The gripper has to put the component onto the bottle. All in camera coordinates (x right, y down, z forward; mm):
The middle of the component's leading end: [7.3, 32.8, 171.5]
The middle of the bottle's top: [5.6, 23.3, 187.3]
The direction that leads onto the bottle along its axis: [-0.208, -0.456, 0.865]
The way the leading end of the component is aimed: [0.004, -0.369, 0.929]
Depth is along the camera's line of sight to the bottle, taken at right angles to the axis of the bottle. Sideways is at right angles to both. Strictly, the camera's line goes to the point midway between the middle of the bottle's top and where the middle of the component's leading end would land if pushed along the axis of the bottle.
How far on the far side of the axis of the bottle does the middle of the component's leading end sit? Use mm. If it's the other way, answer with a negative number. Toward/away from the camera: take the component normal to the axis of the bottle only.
0.3

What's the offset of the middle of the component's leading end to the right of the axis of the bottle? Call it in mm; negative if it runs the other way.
-2.4

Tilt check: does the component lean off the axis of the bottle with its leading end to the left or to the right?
Right

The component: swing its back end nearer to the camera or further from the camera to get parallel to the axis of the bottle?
Further
